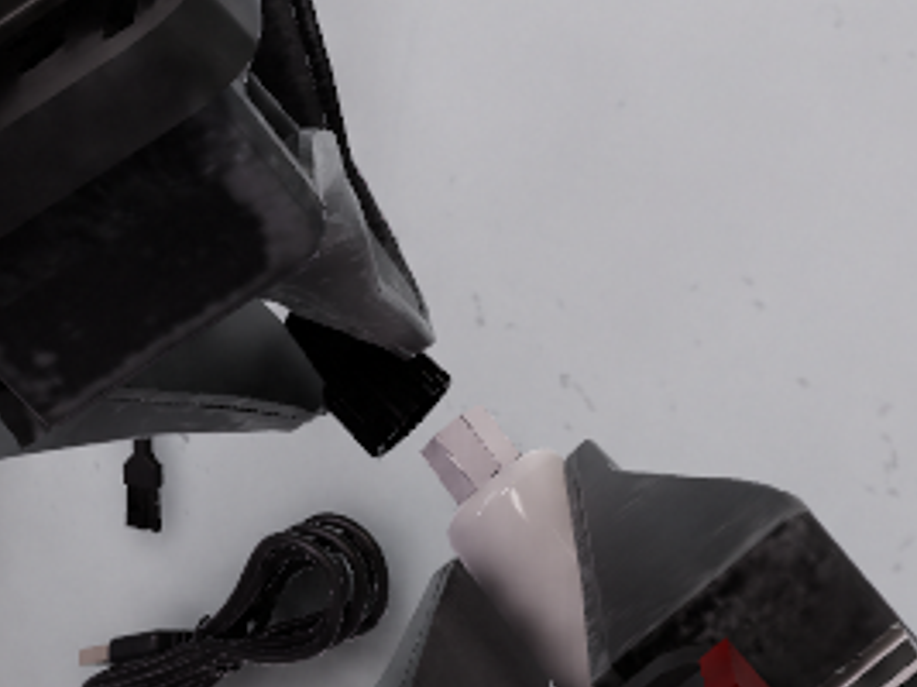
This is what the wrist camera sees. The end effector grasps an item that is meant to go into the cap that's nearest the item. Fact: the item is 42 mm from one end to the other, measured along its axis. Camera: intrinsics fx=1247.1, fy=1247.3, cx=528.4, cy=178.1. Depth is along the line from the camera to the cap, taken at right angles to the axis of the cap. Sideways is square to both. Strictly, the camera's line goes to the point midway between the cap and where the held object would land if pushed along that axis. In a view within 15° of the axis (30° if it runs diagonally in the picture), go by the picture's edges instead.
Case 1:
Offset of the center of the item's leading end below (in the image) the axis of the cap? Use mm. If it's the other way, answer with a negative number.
-2.7
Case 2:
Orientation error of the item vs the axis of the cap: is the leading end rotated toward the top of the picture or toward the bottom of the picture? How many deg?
Up, 8°
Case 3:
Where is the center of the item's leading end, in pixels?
[452, 430]
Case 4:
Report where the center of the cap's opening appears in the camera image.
[414, 419]
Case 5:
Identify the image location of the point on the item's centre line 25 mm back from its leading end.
[561, 572]
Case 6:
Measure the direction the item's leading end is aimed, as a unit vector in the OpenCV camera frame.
[-0.62, -0.72, 0.30]
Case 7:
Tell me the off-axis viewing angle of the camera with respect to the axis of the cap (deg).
83°
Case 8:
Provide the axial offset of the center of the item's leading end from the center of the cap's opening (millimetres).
5.1 mm
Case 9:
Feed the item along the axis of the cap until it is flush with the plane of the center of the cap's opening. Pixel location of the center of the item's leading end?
[427, 406]
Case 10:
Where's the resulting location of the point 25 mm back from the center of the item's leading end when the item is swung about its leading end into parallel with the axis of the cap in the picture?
[578, 555]
